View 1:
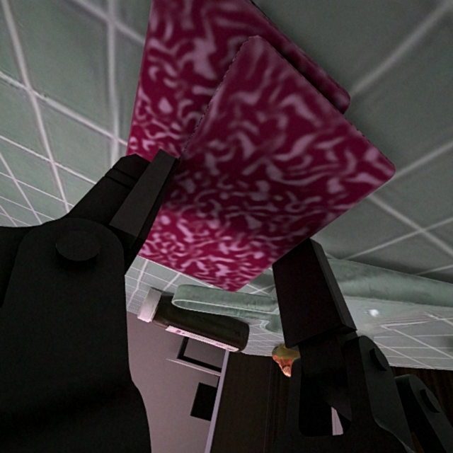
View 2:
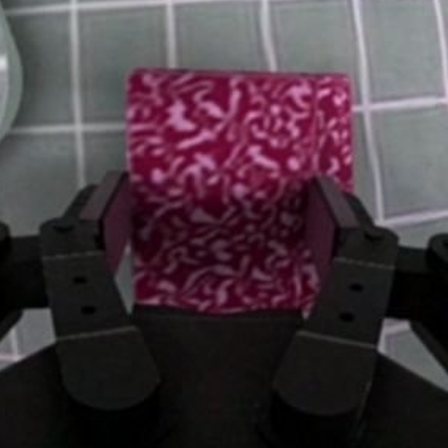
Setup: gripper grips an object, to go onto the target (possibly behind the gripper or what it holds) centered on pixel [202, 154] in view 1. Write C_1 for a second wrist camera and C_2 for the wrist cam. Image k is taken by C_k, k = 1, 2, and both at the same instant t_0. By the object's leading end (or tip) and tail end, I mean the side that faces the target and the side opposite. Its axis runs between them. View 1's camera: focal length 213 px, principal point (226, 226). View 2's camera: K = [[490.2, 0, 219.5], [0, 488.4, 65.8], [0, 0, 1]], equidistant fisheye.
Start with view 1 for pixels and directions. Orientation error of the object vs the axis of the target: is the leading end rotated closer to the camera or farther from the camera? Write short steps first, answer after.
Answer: Leading end at (237, 215)
10 mm back along its center line: (237, 234)
If it were straight, that would be at (231, 237)
The difference has a component of 4.1 px closer to the camera
At about 1.62 px/mm, that's 4.1 / 1.62 = 2.5 mm
Its tail end leans asin(2.5 / 10) = 14° that way, so its leading end points farther from the camera
So: Farther
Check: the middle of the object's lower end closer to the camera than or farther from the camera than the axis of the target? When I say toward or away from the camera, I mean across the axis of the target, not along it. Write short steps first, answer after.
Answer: View 1: leading end at (237, 215), target at (202, 154)
View 2: leading end at (219, 207), target at (278, 200)
Let g be the gap along the axis, d the offset away from view 1's camera, and s the offset to the right in view 1
s ≈ 21.6 mm
In view 1 it looks 12.7 mm out along the axis: 0.65 g + 0.75 d - 0.14 s = 12.7
In view 2 it looks -13.9 mm out along the axis: 0.23 g - 0.73 d - 0.64 s = -13.9
Solving: g = 17.7 mm, d = 5.7 mm
So: Farther
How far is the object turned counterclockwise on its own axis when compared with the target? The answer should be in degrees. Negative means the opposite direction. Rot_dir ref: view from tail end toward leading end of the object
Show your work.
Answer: Across its leading end, its midline runs from (168, 177) to (291, 246)
Matched to the target, that would run from (167, 178) to (292, 245)
So it's rolled about 1° clockwise
So: -1
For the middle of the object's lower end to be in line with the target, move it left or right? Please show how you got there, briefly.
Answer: Leading end at (237, 215), target at (202, 154)
Gap along the axis ≈ 17.9 mm
Pushed straight on, it lands at (246, 184)
Its miss has a component of 52.5 px right
Scale that way ≈ 2.43 px/mm
Offset = 52.5 / 2.43 = 21.6 mm
So: Left
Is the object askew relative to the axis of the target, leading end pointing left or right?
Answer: Left
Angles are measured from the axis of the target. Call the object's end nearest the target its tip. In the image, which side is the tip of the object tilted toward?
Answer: Left
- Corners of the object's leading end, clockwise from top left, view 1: (251, 26), (396, 167), (232, 290), (128, 248)
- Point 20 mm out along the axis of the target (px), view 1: (183, 188)
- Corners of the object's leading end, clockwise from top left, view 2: (128, 67), (319, 72), (296, 317), (135, 313)
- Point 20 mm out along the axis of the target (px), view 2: (290, 208)
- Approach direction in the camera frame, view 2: [-0.07, 0.14, 0.99]
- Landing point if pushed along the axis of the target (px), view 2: (216, 200)
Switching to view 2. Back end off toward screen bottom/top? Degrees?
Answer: Toward screen bottom, 16°
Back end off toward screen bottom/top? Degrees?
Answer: Toward screen bottom, 16°
